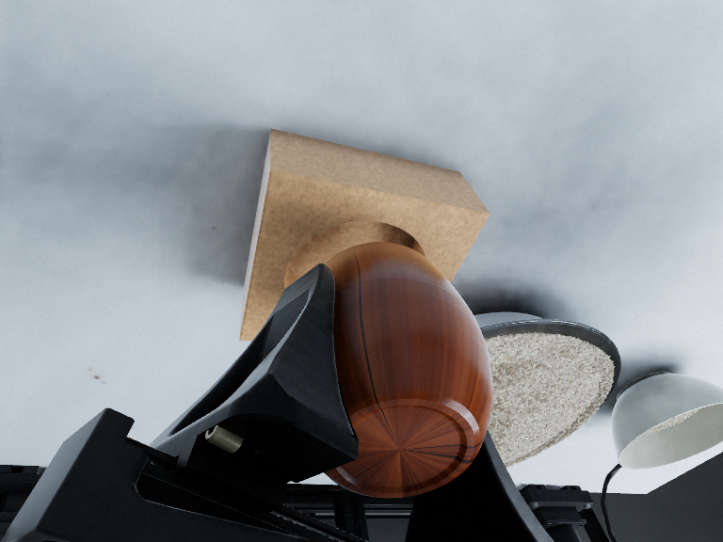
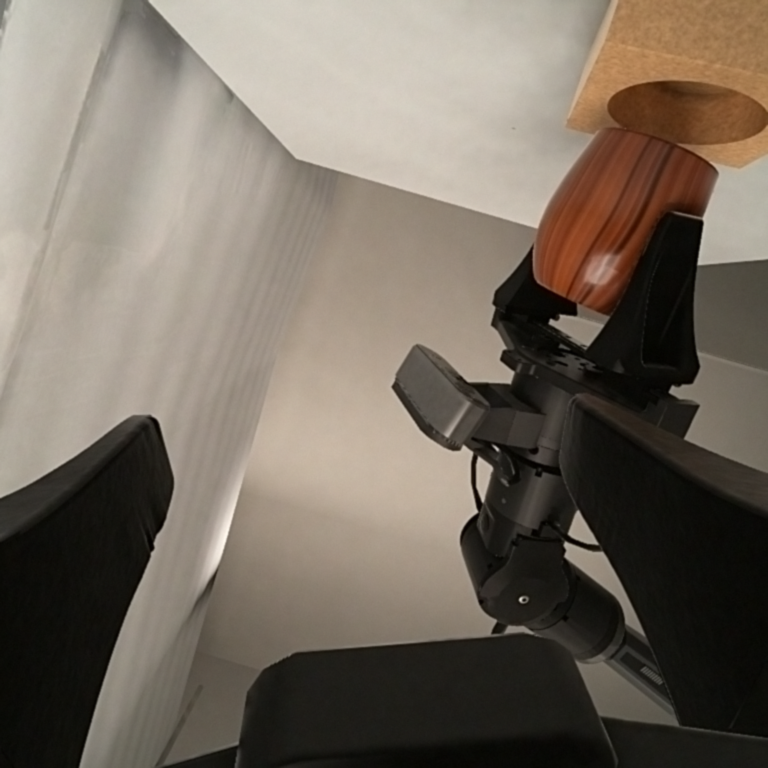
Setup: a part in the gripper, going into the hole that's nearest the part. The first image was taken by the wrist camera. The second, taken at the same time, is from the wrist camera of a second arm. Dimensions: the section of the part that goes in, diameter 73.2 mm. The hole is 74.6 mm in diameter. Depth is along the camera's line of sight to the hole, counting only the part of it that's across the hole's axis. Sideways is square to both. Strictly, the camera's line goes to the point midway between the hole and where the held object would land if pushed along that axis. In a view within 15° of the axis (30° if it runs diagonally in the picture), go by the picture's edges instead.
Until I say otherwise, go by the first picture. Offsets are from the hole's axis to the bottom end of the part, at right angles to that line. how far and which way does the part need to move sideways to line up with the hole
7 mm left
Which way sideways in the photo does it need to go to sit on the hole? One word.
left
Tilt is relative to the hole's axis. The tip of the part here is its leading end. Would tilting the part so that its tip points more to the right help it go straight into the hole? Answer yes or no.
no
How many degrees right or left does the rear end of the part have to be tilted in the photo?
4° right.
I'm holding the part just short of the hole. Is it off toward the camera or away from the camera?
It's off toward the camera.
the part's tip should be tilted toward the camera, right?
yes
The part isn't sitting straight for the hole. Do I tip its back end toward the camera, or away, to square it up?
Away
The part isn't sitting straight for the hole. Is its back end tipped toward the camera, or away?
Toward
